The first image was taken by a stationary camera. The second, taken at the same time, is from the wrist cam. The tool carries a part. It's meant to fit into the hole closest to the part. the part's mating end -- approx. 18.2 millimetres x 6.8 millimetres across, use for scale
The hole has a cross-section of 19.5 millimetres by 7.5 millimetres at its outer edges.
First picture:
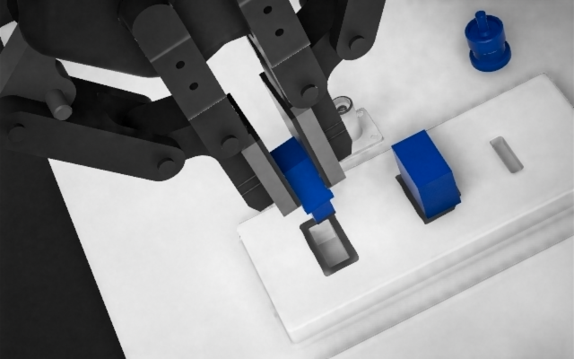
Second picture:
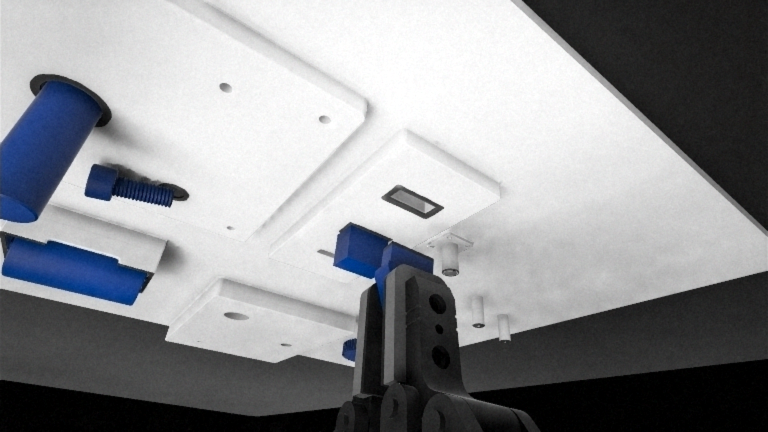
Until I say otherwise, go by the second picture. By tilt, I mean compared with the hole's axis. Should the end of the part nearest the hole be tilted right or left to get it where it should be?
left
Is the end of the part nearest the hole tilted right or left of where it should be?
right
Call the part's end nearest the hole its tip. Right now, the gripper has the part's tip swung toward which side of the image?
Right
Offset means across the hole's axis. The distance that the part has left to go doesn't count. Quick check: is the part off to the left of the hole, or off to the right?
It's off to the left.
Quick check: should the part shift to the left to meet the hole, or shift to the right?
It should shift to the right.
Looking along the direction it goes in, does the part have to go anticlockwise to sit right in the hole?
No
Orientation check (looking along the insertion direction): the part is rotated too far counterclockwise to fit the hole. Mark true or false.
True
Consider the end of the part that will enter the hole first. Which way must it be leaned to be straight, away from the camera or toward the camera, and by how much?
Toward the camera, 7°
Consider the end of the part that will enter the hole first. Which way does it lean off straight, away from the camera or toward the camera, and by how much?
Away from the camera, 7°
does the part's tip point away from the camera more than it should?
yes
